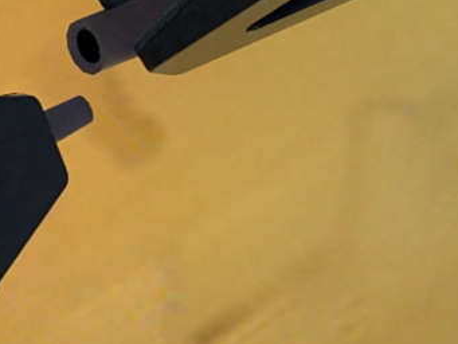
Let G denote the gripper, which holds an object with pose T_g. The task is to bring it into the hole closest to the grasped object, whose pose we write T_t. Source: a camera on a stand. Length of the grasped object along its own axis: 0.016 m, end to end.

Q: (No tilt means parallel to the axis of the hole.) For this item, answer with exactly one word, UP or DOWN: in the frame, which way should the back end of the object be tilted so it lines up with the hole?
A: UP
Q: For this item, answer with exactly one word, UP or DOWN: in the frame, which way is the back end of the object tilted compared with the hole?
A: DOWN
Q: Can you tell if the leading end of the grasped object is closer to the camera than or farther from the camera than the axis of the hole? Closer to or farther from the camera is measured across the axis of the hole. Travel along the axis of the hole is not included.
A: farther
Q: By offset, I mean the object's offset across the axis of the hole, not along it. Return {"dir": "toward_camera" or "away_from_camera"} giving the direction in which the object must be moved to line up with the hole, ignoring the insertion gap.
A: {"dir": "toward_camera"}
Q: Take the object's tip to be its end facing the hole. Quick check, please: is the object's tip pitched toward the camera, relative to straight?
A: Yes
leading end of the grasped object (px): (83, 109)
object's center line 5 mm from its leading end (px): (57, 123)
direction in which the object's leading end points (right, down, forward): [0.78, -0.39, 0.48]
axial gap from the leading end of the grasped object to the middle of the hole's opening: 1.4 mm
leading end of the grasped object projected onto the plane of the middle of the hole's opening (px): (91, 106)
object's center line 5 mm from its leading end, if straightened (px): (57, 119)
